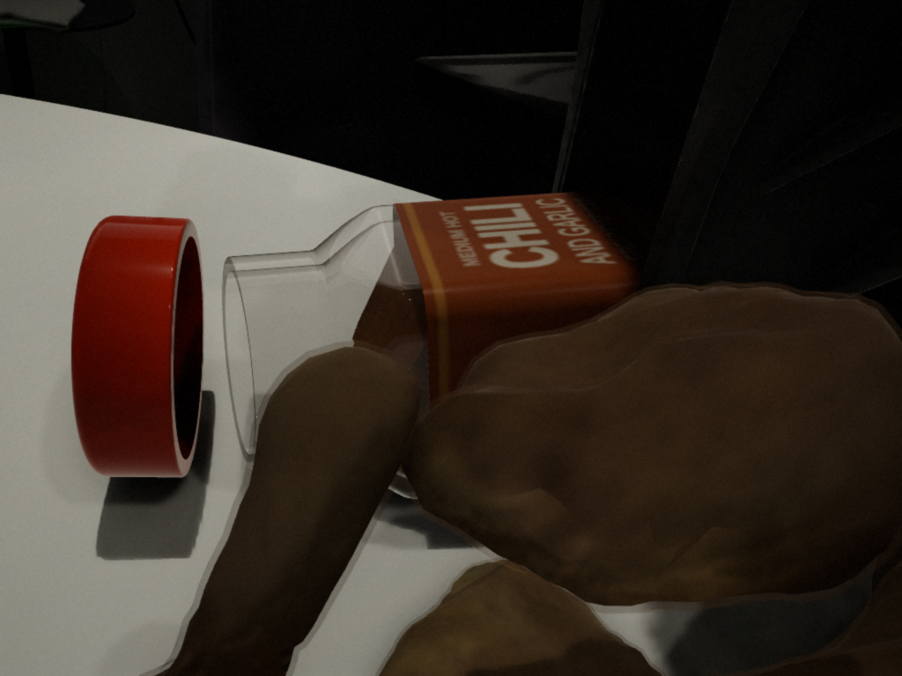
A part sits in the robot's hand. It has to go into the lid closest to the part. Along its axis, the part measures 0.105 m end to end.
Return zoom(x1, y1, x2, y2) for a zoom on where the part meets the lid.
zoom(160, 50, 620, 510)
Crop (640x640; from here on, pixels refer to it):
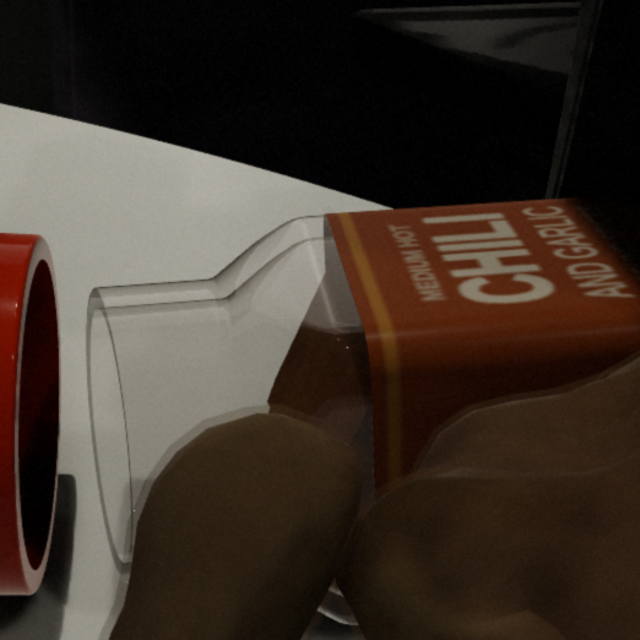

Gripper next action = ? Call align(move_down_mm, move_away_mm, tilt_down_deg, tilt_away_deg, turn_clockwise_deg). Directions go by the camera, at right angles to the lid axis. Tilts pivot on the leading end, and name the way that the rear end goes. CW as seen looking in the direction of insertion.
align(-2.5, -3.3, 7, 3, 0)
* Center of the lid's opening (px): (39, 413)
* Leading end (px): (110, 435)
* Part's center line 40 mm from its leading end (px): (413, 405)
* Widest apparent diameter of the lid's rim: 310 px
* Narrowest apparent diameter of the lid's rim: 39 px
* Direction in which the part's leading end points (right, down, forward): [-0.98, 0.10, -0.16]
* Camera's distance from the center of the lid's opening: 13.8 cm
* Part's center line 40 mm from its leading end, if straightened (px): (411, 441)
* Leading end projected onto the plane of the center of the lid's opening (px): (42, 433)
